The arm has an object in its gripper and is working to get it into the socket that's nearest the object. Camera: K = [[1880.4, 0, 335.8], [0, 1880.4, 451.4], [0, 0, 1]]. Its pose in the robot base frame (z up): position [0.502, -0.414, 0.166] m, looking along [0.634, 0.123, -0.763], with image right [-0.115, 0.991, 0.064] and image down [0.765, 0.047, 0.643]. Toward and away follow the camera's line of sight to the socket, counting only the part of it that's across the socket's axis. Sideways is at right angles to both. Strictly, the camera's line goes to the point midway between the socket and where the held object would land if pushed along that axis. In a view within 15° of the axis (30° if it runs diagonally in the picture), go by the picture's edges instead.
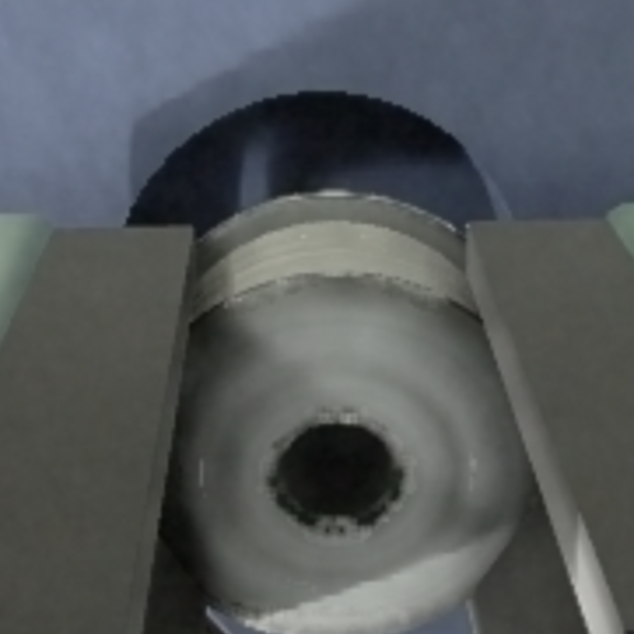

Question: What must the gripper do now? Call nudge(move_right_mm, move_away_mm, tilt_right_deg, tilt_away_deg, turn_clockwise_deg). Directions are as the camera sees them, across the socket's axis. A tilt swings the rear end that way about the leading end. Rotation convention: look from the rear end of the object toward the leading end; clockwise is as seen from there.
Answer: nudge(0.8, -1.7, 9, -8, 0)
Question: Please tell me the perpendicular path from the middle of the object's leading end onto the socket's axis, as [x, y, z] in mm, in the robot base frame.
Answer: [-1.8, -0.1, -0.7]
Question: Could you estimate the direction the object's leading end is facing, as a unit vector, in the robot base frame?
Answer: [0.16, 0.06, -0.99]
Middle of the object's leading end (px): (332, 367)
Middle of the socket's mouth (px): (320, 302)
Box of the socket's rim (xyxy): [108, 91, 525, 498]
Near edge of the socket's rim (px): (238, 108)
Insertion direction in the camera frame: [-0.12, -0.33, 0.94]
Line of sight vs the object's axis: 28 degrees
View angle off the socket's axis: 16 degrees
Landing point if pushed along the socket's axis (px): (318, 332)
